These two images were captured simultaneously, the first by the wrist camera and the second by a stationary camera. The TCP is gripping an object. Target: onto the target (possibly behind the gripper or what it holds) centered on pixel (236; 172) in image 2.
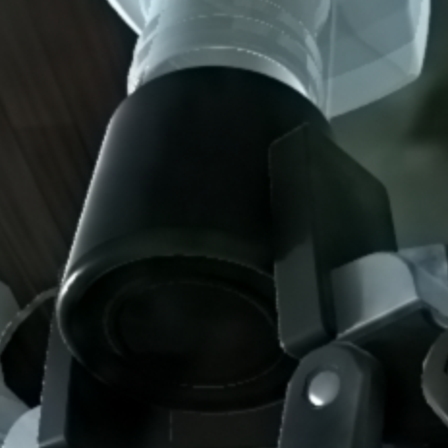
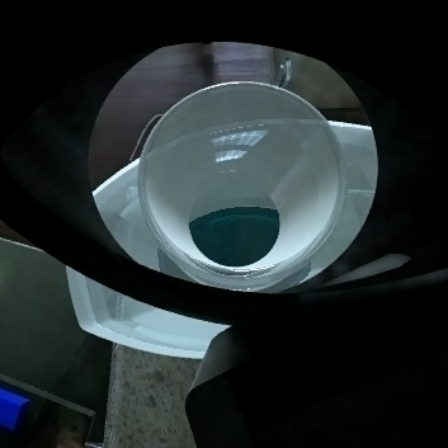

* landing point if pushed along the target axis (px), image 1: (225, 123)
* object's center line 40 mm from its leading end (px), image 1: (196, 336)
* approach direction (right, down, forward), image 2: [0.17, 0.25, 0.95]
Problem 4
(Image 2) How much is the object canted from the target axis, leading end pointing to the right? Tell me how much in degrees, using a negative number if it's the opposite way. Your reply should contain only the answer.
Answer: -4
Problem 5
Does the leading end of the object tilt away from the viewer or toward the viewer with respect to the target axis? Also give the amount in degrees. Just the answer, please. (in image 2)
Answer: toward, 1 degree
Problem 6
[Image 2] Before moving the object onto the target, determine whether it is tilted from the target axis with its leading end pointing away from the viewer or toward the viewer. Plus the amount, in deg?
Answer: toward, 1 degree
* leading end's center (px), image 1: (221, 159)
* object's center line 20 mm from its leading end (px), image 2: (240, 58)
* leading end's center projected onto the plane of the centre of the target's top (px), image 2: (226, 171)
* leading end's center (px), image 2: (225, 150)
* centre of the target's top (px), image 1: (223, 117)
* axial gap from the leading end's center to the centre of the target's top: 9 mm
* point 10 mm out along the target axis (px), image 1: (219, 155)
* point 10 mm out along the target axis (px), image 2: (238, 149)
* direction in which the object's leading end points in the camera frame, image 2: [0.10, 0.26, 0.96]
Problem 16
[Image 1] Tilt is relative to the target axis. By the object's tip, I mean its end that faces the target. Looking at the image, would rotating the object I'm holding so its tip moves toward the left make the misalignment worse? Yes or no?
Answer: No
